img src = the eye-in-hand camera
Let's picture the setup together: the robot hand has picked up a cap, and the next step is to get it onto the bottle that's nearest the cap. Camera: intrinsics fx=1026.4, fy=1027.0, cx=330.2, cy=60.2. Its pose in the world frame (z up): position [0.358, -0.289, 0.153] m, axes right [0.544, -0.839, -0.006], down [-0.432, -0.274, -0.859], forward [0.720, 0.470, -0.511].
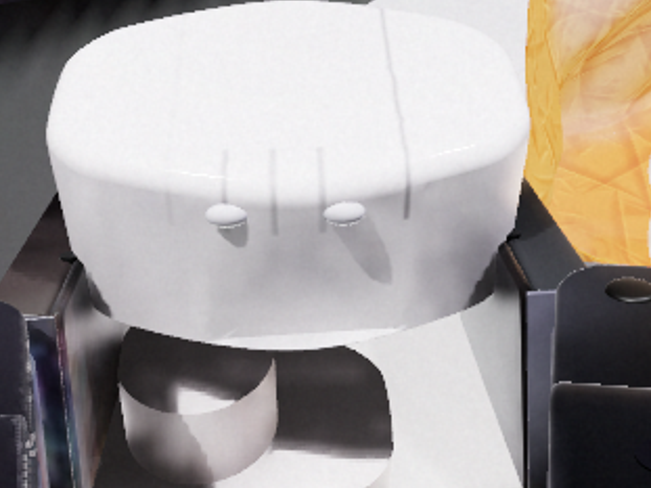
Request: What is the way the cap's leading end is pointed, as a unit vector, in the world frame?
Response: [0.07, 0.05, -1.00]
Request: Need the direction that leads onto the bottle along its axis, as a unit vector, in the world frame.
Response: [0.00, 0.00, -1.00]
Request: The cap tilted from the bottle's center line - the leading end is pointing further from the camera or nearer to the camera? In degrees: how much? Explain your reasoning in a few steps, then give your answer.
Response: Leading end at (294, 236)
20 mm back along its center line: (290, 89)
If it were straight, that would be at (289, 80)
The difference has a component of 9.1 px nearer to the camera
At about 5.44 px/mm, that's 9.1 / 5.44 = 1.7 mm
Its back end leans asin(1.7 / 20) = 5° that way, so its leading end points further from the camera
Answer: Further, 5 degrees
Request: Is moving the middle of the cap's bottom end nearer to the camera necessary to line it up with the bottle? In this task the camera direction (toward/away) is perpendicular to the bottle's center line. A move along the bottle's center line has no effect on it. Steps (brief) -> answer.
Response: Leading end at (294, 236), bottle at (195, 350)
Gap along the axis ≈ 14.7 mm
Pushed straight on, it lands at (297, 334)
Its miss has a component of 7.1 px further from the camera
Scale that way ≈ 6.45 px/mm
Offset = 7.1 / 6.45 = 1.1 mm
Answer: Yes
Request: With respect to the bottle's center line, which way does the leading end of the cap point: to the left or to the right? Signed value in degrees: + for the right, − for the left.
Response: 0
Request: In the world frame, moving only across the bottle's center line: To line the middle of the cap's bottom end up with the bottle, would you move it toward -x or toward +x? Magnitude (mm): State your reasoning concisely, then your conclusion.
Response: Move to the right ≈ -11.8 mm, along [0.64, -0.77, 0.00]
Move further from the camera ≈ -1.1 mm, along [0.77, 0.64, 0.00]
x: -11.8 × 0.64 + -1.1 × 0.77 = -8.4 mm
Answer: -x, 8.4 mm
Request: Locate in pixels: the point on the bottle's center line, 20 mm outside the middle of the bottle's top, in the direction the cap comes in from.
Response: (181, 213)
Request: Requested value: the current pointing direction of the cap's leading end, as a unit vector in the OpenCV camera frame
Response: [0.00, 0.81, 0.58]
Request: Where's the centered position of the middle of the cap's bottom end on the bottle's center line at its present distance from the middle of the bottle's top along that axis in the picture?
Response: (184, 252)
